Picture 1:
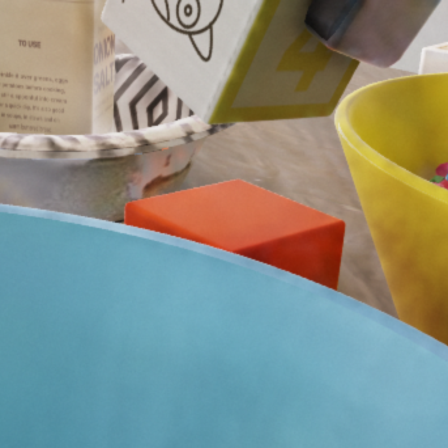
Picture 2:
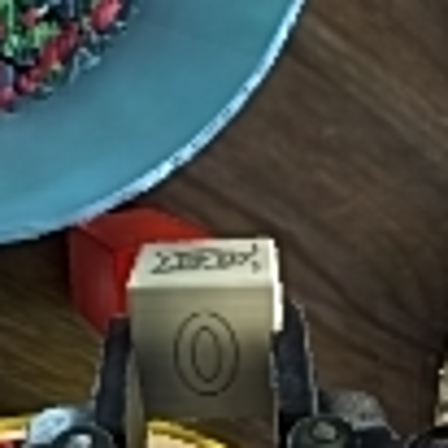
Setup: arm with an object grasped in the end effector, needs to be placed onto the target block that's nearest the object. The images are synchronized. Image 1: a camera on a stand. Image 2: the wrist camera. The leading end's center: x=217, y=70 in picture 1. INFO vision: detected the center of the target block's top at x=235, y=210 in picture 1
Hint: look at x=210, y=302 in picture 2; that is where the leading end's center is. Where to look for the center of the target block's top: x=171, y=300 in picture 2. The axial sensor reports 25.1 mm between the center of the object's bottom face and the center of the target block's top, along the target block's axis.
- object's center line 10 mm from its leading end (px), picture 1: x=241, y=16
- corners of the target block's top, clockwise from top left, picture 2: x=112, y=251, x=222, y=238, x=226, y=345, x=121, y=362
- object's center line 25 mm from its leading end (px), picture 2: x=207, y=345
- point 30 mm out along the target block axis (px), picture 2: x=212, y=331
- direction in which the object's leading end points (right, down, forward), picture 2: [-0.03, -0.39, 0.92]
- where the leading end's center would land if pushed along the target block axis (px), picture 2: x=176, y=279
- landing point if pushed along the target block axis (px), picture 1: x=207, y=213
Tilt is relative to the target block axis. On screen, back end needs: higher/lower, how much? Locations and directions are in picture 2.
Higher, 5.7°
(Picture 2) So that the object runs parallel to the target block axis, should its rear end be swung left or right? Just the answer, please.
right
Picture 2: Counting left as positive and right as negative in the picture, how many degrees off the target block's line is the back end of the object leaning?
21.8°
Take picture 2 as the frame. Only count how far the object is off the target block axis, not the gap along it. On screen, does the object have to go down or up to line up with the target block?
Down
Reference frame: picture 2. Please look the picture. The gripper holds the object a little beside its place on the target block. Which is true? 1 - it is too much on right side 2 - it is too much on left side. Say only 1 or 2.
1
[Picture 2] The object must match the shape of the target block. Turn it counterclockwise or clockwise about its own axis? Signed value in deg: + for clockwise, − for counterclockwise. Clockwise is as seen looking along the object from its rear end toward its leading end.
1.6
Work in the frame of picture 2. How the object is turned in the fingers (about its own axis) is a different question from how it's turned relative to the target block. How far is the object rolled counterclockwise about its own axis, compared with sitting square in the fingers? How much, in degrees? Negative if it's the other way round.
-0.5
